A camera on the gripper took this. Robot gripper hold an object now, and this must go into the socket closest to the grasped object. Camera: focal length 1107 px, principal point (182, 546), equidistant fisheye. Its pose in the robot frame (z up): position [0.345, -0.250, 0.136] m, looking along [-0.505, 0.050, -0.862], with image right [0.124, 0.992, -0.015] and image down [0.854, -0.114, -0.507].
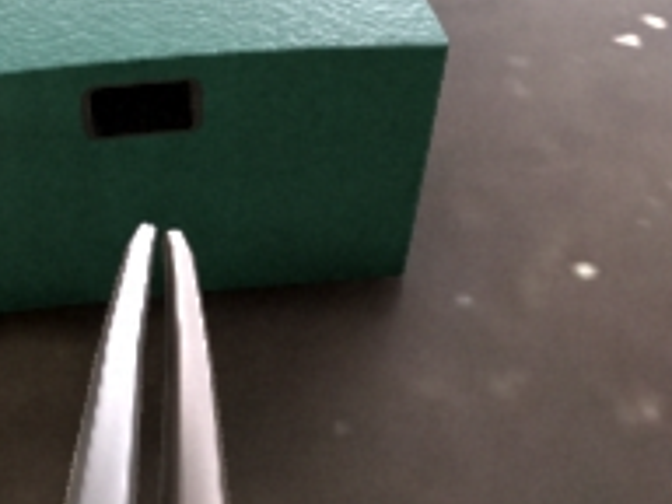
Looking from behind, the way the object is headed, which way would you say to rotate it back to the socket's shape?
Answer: Counterclockwise.
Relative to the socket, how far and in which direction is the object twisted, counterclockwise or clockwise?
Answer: It's twisted 14.0° clockwise.
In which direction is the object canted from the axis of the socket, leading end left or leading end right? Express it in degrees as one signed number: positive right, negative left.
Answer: 6.4
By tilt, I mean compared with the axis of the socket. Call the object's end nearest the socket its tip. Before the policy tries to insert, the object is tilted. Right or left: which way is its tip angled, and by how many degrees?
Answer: Right, 6.4 degrees
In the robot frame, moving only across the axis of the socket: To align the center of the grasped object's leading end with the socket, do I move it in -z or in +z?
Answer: -z
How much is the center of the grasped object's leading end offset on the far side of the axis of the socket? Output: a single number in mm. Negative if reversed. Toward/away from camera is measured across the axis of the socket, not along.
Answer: -2.8
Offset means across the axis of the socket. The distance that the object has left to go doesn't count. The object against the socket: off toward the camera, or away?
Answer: toward the camera
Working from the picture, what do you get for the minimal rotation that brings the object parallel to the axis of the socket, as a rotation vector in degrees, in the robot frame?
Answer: [0, 10, 7]
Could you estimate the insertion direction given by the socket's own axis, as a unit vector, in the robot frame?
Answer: [-1.00, 0.00, 0.00]
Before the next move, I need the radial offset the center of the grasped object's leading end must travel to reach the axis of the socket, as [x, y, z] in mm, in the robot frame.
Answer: [0.0, 0.8, -2.8]
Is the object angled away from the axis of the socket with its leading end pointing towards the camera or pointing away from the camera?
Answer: away
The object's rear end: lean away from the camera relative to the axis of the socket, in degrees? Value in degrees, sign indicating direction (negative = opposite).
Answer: -10.3
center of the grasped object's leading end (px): (159, 234)
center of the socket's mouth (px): (142, 109)
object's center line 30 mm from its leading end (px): (153, 400)
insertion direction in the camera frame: [-0.12, -0.85, 0.51]
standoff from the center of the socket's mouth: 29.5 mm
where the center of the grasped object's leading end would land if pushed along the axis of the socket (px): (136, 94)
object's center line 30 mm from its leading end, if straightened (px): (191, 430)
